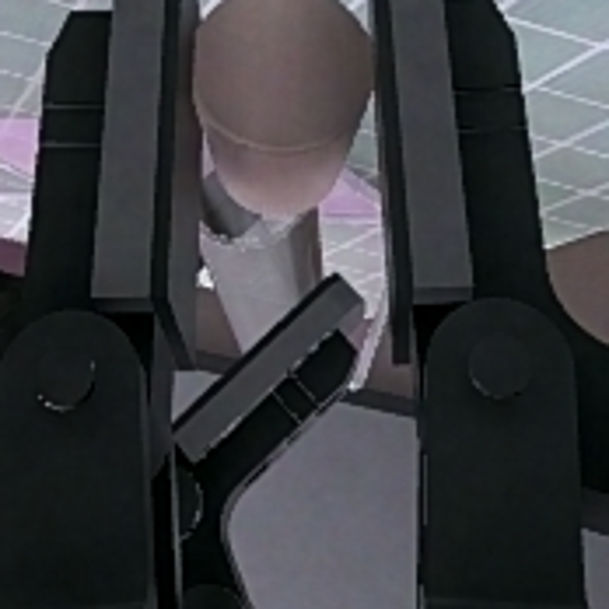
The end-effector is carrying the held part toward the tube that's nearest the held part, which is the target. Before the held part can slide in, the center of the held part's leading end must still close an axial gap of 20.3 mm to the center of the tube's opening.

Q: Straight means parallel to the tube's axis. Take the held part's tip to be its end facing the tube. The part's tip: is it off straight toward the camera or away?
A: Toward, by 3°.
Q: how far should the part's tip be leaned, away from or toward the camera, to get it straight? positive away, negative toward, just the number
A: +3°
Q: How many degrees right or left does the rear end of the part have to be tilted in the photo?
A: 4° left.
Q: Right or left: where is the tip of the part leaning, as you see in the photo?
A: left
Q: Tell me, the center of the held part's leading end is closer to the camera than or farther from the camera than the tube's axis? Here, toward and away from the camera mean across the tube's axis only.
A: closer
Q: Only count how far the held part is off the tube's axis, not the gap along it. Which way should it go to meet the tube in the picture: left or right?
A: Left
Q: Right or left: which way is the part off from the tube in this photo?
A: It's off to the right.
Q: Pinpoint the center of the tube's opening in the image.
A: [244, 176]
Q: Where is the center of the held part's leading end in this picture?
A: [278, 156]
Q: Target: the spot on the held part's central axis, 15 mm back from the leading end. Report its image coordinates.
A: [279, 109]
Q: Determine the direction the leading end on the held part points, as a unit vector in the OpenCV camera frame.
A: [0.00, 0.48, 0.88]
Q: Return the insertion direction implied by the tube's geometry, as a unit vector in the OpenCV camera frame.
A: [0.06, 0.42, 0.91]
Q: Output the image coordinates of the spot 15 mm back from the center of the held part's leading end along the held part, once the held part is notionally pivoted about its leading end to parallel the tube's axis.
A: [271, 117]
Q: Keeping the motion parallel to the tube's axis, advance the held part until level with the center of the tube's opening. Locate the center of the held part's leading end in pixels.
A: [285, 200]
